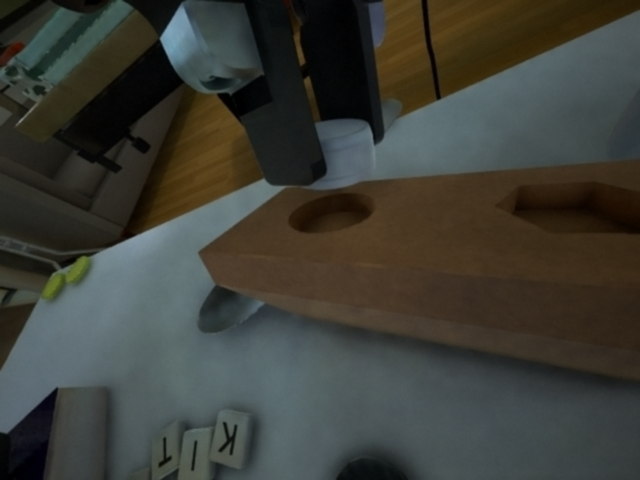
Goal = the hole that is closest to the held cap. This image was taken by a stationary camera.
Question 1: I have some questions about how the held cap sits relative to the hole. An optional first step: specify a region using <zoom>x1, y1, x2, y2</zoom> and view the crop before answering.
<zoom>250, 110, 410, 270</zoom>
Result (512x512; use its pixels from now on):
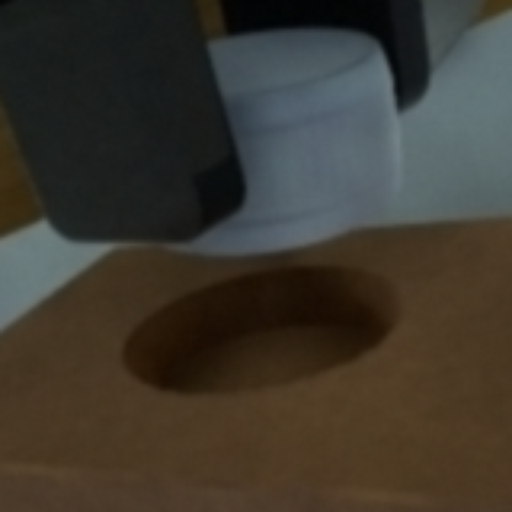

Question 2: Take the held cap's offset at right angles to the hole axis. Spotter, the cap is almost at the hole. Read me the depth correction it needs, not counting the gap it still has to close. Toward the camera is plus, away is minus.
+5.5 mm

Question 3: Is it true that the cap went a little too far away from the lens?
Yes

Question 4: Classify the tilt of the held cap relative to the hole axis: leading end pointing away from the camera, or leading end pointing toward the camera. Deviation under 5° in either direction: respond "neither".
Away
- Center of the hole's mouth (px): [259, 321]
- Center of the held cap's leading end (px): [263, 194]
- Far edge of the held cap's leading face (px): [253, 150]
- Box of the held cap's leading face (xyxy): [131, 146, 400, 255]
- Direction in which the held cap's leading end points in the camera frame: [0.15, 0.79, 0.60]
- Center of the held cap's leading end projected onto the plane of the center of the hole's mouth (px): [282, 296]
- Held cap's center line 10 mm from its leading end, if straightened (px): [244, 93]
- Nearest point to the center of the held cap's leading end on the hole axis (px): [237, 214]
